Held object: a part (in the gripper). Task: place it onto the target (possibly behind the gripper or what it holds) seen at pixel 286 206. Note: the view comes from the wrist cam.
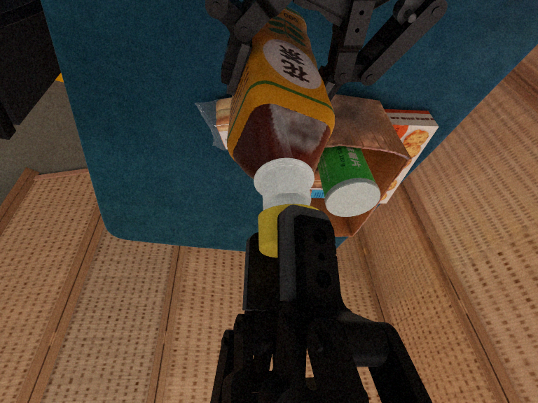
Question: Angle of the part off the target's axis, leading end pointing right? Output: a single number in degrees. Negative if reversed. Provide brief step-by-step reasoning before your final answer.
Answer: Leading end at x=289, y=216
10 mm back along its center line: x=290, y=235
If it were straight, that would be at x=291, y=233
The difference has a component of 1.0 px left
At about 2.11 px/mm, that's 1.0 / 2.11 = 0.5 mm
Its tail end leans asin(0.5 / 10) = 3° that way, so its leading end points right
Answer: 3

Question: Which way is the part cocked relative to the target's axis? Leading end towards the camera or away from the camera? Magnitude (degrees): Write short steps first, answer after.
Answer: If it were straight, the part would be seen about 56° from end-on
It's seen about 69° from end-on
Its tail end leans 69 - 56 = 13° away from the camera, so its leading end points towards the camera
Answer: towards, 13 degrees
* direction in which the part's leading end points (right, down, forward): [-0.03, -0.91, 0.42]
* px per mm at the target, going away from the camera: 1.2
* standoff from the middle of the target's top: 6.3 mm
